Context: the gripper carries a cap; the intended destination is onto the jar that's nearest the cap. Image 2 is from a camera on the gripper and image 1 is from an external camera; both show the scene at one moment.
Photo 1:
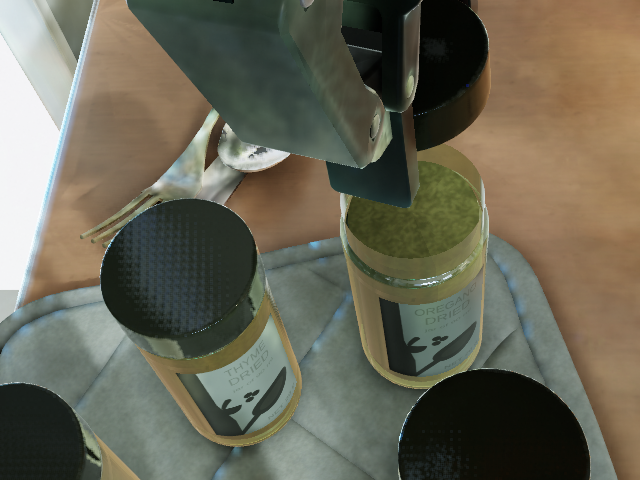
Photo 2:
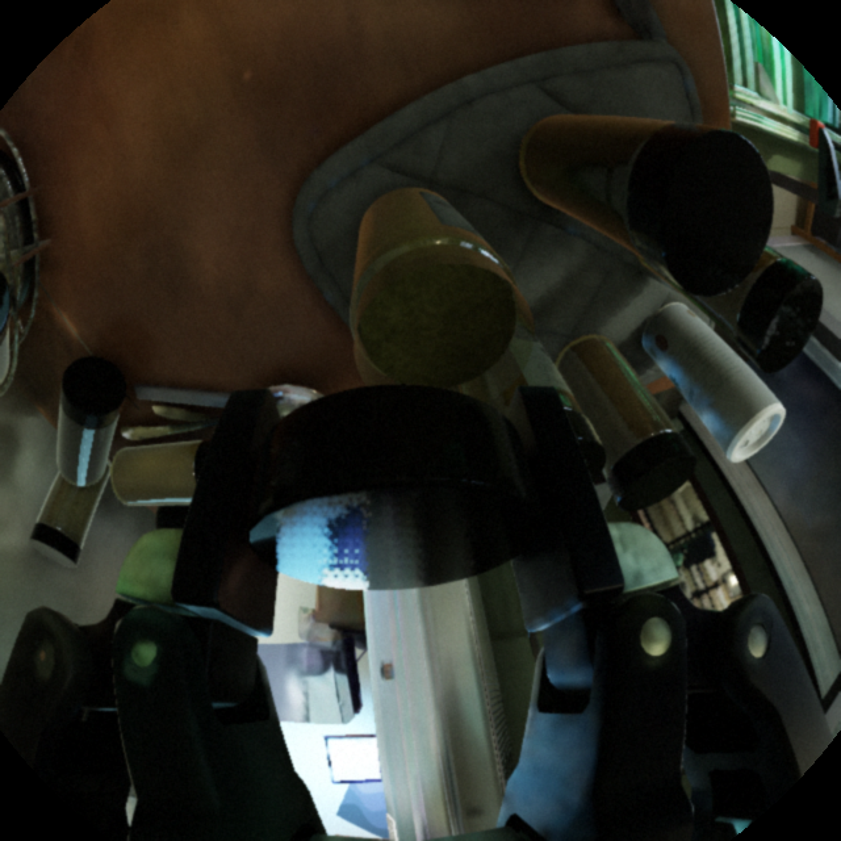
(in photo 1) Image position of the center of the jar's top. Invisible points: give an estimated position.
(412, 213)
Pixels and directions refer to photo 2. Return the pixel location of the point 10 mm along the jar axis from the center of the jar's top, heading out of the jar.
(448, 353)
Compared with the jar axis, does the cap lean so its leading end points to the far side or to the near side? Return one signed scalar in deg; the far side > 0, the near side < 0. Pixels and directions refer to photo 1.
-2.0
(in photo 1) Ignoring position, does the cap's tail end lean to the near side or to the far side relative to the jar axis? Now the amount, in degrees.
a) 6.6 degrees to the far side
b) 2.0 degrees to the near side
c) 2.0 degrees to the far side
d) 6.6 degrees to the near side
c
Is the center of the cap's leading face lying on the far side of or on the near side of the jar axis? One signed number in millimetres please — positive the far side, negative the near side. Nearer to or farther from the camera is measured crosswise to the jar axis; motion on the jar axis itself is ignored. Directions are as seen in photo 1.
14
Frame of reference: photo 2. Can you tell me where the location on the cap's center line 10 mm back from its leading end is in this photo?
(395, 535)
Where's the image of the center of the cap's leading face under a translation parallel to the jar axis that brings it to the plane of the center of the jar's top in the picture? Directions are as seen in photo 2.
(384, 349)
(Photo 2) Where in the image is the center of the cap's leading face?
(391, 479)
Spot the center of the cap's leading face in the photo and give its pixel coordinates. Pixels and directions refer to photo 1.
(404, 87)
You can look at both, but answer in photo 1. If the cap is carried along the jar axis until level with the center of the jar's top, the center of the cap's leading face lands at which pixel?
(410, 172)
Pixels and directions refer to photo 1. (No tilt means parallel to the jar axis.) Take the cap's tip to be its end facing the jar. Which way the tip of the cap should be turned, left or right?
It should be turned to the left.
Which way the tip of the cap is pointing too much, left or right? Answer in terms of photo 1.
It points too much to the right.
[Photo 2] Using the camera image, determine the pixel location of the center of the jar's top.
(440, 329)
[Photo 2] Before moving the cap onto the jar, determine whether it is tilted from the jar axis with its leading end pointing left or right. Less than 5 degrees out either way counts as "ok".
ok
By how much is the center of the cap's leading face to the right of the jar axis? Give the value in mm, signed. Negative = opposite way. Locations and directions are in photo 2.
-14
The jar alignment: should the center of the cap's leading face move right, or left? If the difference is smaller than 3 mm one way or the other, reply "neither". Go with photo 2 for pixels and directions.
Right
